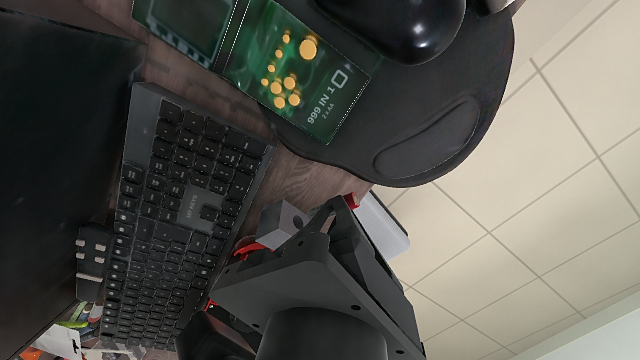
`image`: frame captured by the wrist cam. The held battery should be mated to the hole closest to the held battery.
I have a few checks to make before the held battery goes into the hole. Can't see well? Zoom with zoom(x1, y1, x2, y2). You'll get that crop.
zoom(260, 150, 380, 270)
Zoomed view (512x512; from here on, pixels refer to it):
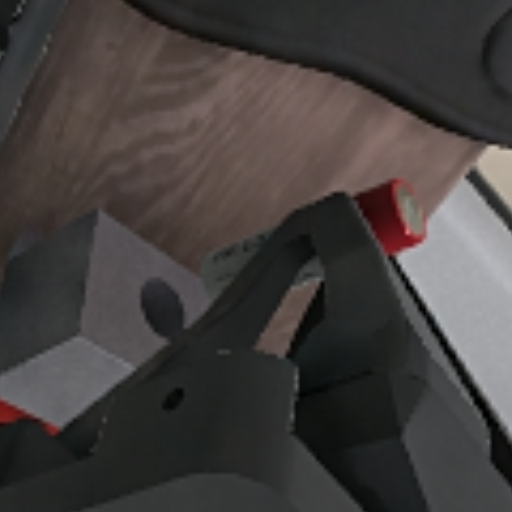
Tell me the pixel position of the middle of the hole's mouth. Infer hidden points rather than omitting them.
(163, 308)
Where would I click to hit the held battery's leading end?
(218, 282)
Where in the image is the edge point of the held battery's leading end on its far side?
(233, 274)
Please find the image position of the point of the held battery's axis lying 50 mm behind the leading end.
(416, 207)
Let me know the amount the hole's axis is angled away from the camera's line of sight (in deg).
53°
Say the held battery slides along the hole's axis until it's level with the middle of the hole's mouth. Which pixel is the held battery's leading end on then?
(145, 319)
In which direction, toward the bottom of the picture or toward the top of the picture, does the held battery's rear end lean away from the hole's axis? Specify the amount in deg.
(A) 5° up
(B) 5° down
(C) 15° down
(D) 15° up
B
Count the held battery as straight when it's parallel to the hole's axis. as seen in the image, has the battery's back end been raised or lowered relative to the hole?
it's been lowered.
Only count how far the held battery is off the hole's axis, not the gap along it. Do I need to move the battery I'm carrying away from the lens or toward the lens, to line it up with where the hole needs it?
I need to move it away from the lens.
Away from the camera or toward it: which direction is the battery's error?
Toward the camera.
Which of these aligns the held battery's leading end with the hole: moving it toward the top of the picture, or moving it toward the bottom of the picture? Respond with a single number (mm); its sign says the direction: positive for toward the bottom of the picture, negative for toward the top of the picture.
-0.3
